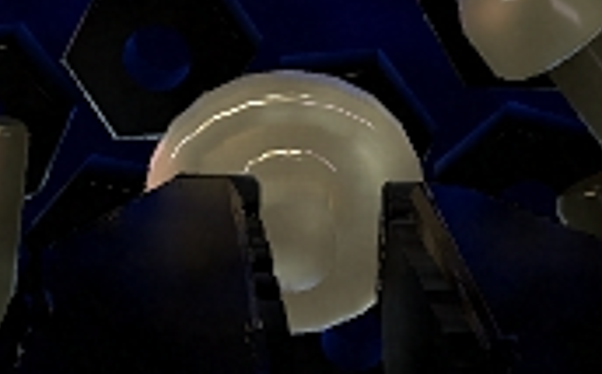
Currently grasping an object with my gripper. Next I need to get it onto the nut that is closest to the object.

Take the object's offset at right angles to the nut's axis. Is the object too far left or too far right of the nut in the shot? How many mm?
Left, 1.6 mm

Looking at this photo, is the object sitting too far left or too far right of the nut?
It's sitting too far left.

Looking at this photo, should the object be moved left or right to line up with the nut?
It should be moved right.

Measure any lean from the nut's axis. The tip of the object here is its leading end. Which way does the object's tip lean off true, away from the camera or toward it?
Toward

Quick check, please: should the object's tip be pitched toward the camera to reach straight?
No

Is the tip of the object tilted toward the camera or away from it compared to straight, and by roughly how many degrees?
Toward the camera, 7°

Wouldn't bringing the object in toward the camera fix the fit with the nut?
Yes

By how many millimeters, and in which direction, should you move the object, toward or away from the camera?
1.1 mm toward the camera

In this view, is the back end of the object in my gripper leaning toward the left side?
No

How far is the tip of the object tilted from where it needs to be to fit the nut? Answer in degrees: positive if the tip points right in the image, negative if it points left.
-10°
